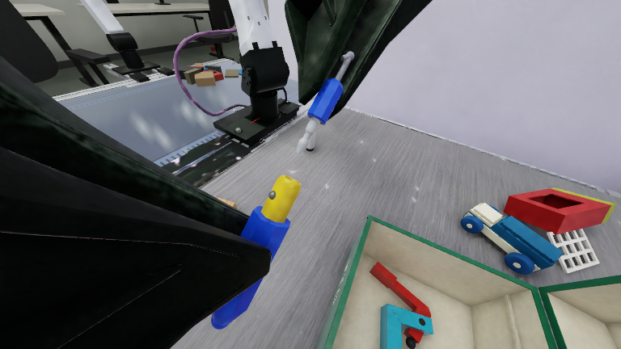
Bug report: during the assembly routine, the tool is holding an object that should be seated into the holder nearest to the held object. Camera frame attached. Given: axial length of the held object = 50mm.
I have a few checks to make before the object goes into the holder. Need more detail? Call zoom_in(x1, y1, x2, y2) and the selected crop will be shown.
zoom_in(250, 80, 380, 210)
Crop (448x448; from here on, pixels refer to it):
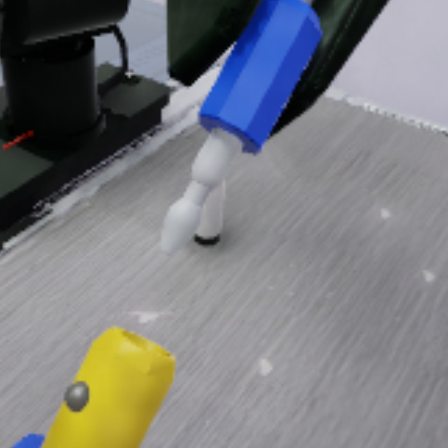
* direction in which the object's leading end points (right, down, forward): [-0.47, 0.88, 0.02]
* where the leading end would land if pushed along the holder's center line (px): [124, 333]
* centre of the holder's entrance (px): [143, 343]
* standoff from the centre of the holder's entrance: 11.4 mm
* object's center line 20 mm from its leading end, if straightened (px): [236, 113]
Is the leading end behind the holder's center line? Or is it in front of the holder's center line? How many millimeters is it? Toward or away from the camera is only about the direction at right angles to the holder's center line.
Unclear from this view: somewhere between 7.0 mm in front and 8.0 mm behind. A closer look or another angle would help.
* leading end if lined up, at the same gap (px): [184, 263]
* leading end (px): [165, 253]
